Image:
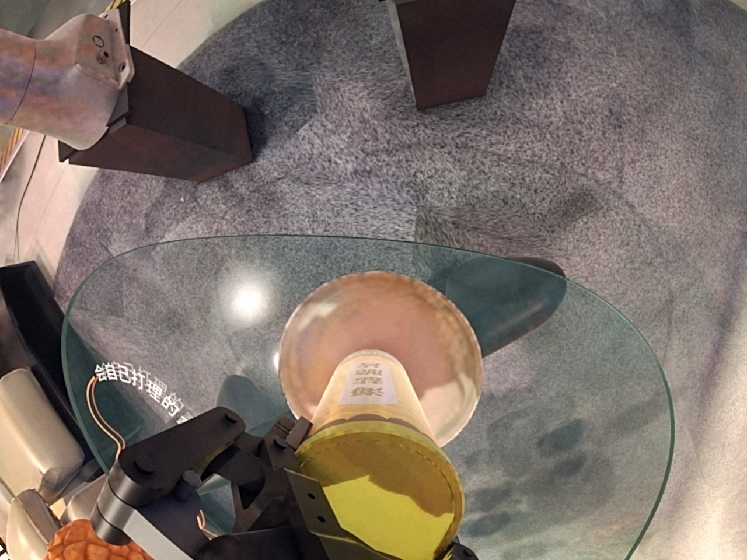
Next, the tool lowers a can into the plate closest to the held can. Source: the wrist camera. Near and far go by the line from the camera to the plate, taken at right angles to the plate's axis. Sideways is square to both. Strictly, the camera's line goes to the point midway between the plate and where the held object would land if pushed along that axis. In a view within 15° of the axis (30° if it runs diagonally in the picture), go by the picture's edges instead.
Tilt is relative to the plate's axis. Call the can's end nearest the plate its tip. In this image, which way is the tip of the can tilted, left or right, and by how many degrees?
Left, 5 degrees

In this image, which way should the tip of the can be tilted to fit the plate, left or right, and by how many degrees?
Right, 5 degrees

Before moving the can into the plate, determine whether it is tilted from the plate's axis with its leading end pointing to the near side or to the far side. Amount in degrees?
13° to the far side

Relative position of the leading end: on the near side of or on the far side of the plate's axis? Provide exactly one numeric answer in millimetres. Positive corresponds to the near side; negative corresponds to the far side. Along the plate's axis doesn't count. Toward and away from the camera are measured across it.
-0.7
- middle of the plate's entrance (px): (376, 377)
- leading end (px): (369, 387)
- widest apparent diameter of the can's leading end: 78 px
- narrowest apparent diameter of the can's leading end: 74 px
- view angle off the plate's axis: 24°
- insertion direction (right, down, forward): [0.17, -0.13, 0.98]
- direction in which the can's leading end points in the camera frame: [-0.01, 0.04, 1.00]
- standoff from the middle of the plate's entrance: 23.5 mm
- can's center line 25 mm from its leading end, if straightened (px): (364, 399)
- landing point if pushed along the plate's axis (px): (374, 377)
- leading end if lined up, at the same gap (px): (371, 387)
